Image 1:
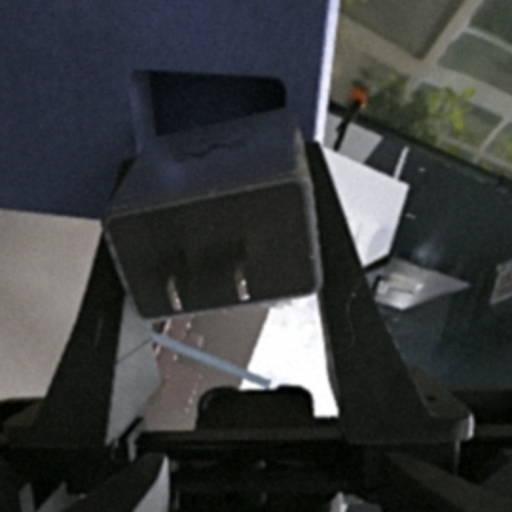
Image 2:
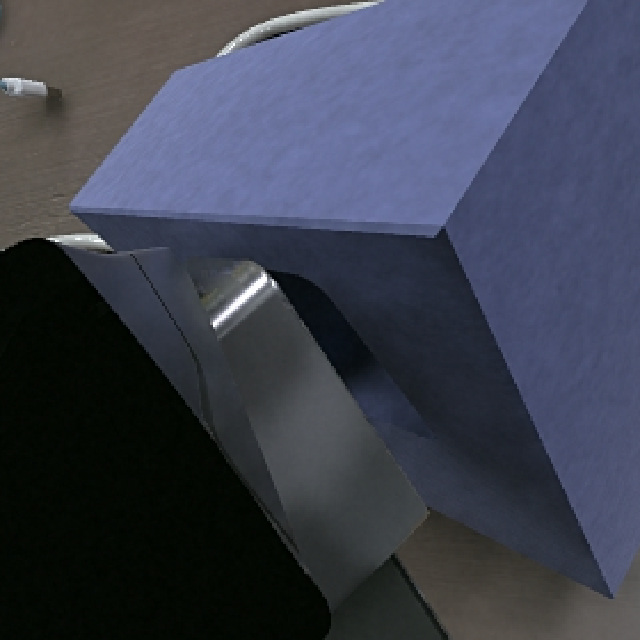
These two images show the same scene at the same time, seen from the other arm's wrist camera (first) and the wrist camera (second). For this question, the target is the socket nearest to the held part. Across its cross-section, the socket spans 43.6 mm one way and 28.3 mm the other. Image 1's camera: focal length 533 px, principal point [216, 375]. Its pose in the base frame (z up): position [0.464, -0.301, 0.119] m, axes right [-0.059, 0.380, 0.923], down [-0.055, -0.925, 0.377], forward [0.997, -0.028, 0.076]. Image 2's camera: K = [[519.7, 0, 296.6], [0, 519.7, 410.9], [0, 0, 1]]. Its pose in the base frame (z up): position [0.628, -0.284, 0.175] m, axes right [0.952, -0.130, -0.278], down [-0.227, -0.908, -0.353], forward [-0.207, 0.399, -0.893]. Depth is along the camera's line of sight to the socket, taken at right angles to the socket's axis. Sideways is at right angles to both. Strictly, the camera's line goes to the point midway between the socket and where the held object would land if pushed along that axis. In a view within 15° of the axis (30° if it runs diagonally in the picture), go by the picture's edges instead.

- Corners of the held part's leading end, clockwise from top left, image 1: [140, 140], [295, 104], [308, 205], [167, 232]
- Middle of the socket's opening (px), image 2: [323, 356]
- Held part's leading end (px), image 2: [312, 384]
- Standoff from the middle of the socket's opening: 7.4 mm
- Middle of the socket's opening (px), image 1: [206, 128]
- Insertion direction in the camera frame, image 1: [0.24, -0.72, 0.65]
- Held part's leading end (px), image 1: [226, 173]
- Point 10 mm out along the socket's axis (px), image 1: [197, 143]
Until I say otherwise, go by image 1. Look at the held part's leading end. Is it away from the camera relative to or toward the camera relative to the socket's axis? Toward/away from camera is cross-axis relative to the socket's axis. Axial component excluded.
Away
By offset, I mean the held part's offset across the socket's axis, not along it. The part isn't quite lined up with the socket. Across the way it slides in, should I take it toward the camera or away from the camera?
toward
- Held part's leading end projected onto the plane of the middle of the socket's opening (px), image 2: [341, 341]
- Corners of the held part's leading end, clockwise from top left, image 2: [188, 253], [265, 256], [440, 520], [337, 452]
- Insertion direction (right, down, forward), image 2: [0.54, -0.83, 0.16]
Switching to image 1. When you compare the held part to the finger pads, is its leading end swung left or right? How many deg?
Left, 1°
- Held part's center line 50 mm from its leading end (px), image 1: [214, 252]
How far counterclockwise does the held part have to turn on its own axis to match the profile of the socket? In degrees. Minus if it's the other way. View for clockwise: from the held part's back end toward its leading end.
-13
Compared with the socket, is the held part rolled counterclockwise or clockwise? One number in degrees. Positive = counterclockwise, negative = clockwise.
13
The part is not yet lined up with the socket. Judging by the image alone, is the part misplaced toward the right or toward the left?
Toward the right
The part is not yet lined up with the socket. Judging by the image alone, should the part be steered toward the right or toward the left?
Toward the left
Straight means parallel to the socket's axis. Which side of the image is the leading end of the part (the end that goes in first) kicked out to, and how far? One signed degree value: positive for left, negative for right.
5°
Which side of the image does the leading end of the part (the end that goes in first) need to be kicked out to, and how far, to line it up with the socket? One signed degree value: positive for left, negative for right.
-5°
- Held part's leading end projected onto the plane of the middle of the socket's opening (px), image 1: [232, 161]
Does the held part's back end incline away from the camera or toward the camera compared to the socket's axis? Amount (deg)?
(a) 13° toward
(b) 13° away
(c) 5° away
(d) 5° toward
a
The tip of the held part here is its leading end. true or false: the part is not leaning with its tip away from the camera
false
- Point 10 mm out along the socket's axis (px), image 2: [289, 407]
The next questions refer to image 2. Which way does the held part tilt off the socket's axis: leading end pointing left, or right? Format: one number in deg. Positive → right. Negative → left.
14
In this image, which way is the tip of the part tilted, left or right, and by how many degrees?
Right, 14 degrees
